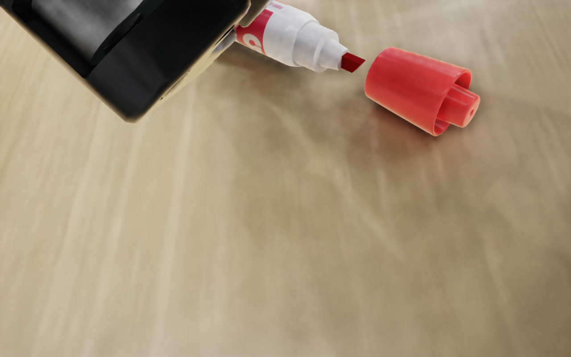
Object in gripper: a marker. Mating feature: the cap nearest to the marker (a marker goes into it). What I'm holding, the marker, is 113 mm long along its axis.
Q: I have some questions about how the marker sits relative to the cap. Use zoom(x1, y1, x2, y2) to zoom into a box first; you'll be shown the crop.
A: zoom(290, 0, 440, 150)
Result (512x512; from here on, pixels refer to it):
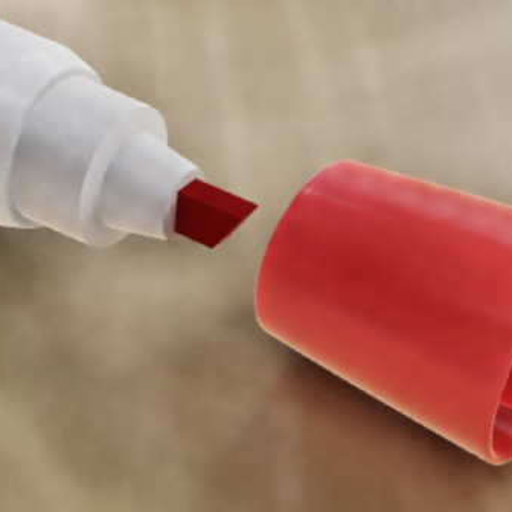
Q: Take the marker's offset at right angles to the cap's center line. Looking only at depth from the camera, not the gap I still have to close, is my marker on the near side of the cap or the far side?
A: It's on the near side.
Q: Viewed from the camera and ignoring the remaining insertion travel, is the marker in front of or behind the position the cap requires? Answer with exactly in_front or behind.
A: in_front
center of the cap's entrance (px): (309, 247)
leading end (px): (248, 224)
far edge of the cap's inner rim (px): (338, 260)
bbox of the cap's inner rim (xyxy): [261, 167, 356, 324]
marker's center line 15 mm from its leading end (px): (106, 162)
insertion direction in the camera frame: [0.75, 0.47, -0.47]
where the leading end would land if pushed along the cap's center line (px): (295, 245)
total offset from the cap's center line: 3 mm
